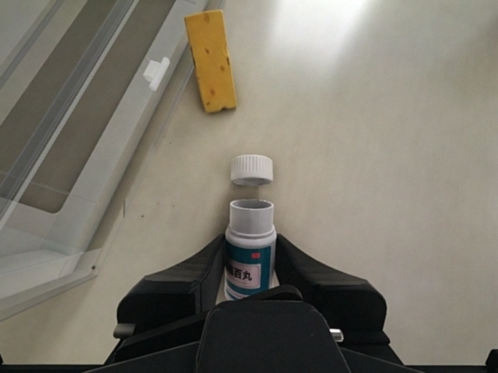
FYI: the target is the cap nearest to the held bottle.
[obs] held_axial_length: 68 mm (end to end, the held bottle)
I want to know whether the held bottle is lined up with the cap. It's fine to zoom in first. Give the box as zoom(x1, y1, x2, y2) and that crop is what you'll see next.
zoom(110, 50, 400, 340)
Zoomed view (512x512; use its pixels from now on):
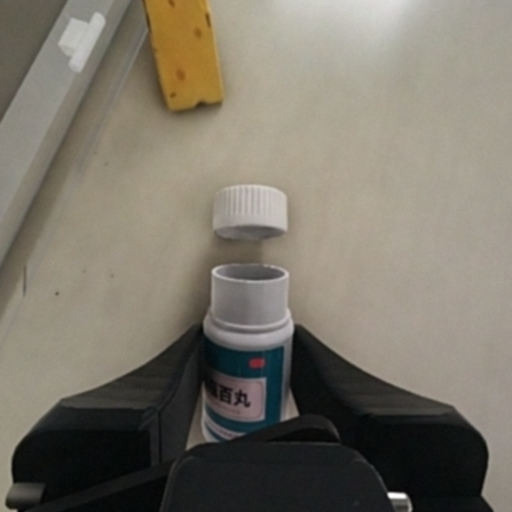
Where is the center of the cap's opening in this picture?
(249, 233)
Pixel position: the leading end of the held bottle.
(250, 271)
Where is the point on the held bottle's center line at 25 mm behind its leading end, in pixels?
(248, 330)
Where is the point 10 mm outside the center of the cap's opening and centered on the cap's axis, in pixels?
(249, 253)
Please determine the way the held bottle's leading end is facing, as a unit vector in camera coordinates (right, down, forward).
[0.03, -0.99, -0.12]
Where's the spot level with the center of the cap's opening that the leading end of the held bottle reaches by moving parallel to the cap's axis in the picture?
(250, 224)
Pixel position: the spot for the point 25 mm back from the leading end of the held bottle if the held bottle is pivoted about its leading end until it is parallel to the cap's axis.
(249, 336)
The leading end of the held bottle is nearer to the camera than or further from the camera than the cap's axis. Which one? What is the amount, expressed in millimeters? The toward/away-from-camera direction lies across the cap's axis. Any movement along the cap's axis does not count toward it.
Unclear from this view: probably between 28.0 mm nearer and 16.0 mm nearer. I'd look again from closer, or from another side.
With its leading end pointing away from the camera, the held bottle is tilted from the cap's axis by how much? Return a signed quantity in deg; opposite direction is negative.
-16
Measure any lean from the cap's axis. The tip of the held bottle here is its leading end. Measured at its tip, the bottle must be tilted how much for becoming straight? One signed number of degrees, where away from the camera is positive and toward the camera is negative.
+16°
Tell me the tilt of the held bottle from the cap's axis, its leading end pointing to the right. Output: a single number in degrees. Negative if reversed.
+1
